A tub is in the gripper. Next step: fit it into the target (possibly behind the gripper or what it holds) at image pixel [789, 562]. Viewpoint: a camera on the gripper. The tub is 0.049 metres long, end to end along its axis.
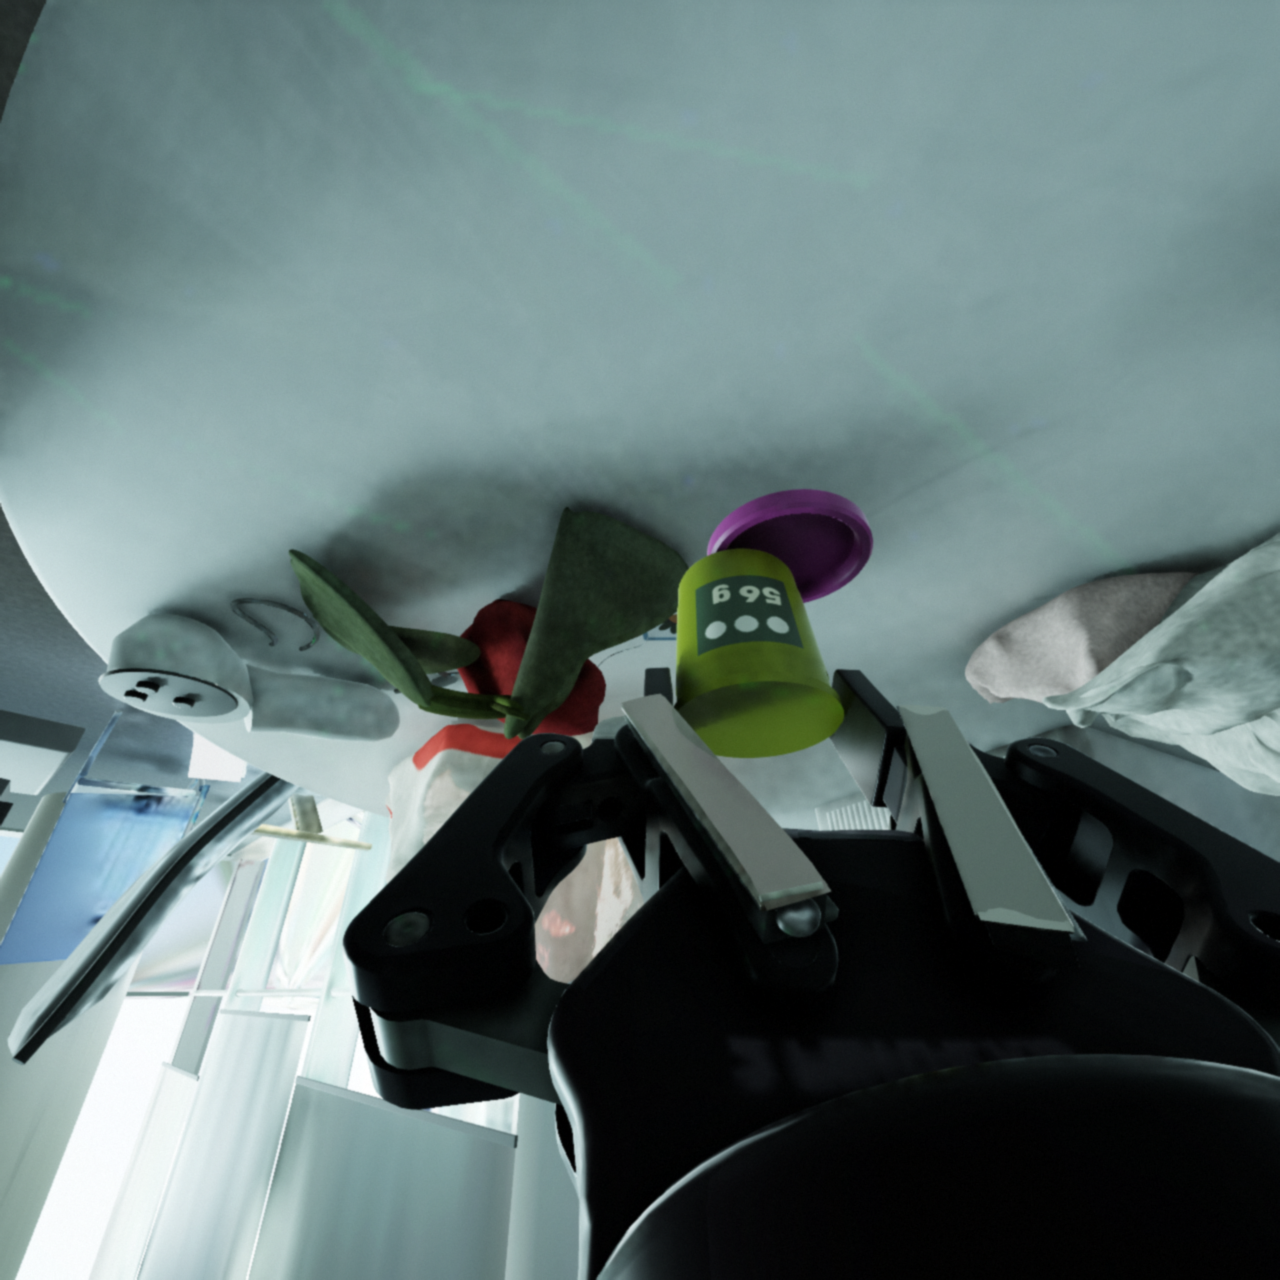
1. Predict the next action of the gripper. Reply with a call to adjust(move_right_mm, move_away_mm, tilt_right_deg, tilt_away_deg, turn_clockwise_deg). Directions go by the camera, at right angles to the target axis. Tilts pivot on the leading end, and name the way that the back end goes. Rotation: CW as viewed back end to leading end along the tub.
adjust(17.7, -5.4, 0, 3, 0)
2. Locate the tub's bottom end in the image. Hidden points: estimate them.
[735, 586]
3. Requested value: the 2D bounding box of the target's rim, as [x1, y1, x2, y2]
[721, 514, 860, 601]
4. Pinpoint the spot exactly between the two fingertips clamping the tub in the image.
[748, 694]
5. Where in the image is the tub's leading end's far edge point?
[741, 619]
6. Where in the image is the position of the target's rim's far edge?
[791, 600]
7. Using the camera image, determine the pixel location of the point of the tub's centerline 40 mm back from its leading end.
[746, 694]
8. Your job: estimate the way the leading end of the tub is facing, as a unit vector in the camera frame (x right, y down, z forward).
[0.01, -0.82, 0.57]
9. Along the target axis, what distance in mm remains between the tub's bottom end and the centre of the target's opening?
2.4 mm
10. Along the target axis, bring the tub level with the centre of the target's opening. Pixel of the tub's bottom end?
[734, 580]
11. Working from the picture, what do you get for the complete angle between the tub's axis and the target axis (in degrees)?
3°
